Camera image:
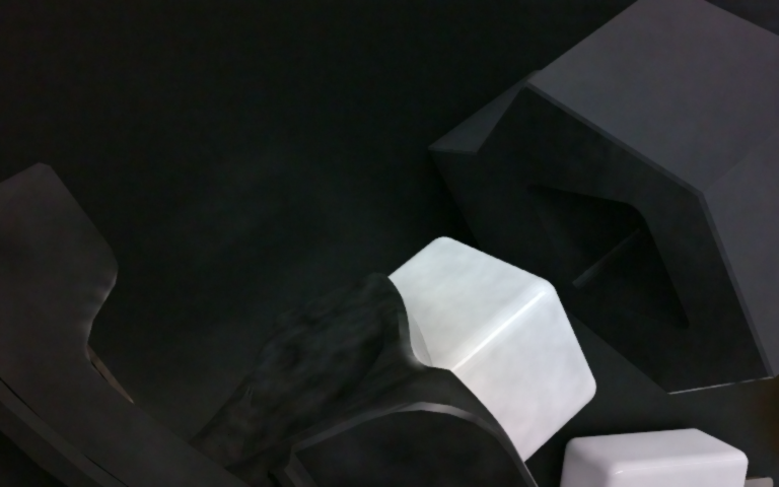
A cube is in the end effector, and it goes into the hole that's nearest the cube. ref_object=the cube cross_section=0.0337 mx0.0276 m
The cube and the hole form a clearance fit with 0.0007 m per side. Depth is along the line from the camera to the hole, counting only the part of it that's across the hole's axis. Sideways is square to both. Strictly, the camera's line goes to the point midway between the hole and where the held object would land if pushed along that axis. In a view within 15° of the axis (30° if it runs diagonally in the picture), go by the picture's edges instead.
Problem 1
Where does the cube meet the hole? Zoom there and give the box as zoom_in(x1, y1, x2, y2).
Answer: zoom_in(380, 80, 760, 460)
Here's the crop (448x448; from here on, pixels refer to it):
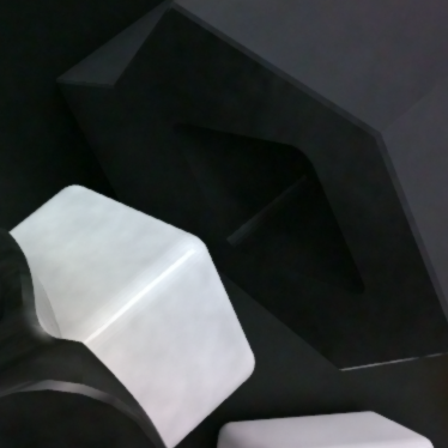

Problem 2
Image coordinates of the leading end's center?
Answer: (165, 267)

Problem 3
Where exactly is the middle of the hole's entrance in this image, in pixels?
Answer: (262, 204)

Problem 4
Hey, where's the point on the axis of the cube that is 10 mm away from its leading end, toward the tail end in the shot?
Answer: (118, 307)

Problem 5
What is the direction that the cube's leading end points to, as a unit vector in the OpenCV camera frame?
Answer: [0.76, -0.59, 0.28]

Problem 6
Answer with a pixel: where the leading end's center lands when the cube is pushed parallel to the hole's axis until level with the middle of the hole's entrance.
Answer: (266, 185)

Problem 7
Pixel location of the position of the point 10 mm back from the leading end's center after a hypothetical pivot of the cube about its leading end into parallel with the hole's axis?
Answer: (117, 306)

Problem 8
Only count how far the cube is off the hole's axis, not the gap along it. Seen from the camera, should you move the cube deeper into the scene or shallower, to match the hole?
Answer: Deeper

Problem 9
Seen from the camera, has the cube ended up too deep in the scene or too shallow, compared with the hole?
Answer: Too shallow

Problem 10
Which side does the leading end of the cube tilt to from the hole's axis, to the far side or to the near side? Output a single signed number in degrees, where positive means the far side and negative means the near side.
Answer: +0.9

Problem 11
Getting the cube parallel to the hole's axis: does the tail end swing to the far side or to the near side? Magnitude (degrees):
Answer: 0.9° to the far side

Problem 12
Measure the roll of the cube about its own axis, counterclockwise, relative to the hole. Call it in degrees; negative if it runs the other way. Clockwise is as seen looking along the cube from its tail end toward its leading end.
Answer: -6.5

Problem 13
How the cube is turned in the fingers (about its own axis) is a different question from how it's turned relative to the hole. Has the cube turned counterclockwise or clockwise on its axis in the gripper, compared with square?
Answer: clockwise
